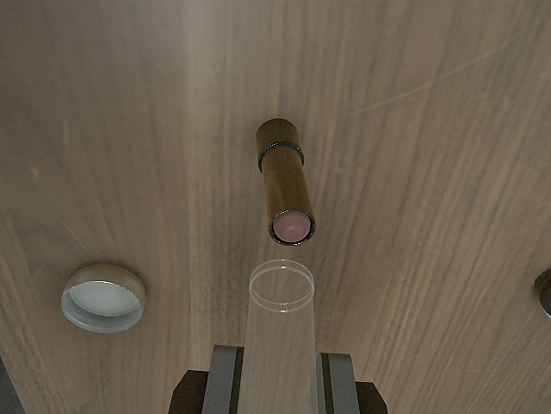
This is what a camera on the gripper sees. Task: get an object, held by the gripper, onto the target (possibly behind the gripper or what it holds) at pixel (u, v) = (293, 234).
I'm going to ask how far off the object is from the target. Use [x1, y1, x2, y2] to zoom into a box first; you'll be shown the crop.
[190, 204, 400, 414]
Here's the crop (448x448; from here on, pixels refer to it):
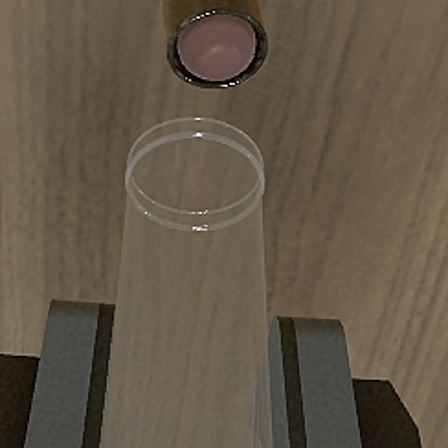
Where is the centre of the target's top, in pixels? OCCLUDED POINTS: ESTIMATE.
[220, 65]
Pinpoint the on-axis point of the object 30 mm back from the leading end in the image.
[189, 370]
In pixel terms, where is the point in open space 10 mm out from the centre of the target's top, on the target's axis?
[228, 113]
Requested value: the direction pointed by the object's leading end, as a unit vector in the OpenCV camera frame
[0.03, -0.59, 0.80]
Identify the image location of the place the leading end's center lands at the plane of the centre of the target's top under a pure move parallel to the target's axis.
[185, 88]
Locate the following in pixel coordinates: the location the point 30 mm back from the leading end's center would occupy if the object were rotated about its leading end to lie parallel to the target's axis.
[220, 371]
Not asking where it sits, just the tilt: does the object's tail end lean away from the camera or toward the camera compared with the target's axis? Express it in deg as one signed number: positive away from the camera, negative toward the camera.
-1
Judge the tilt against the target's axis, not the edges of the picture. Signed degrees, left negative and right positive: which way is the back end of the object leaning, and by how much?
-6°
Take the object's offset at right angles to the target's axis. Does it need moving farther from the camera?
No.
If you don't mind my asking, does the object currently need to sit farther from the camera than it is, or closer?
closer
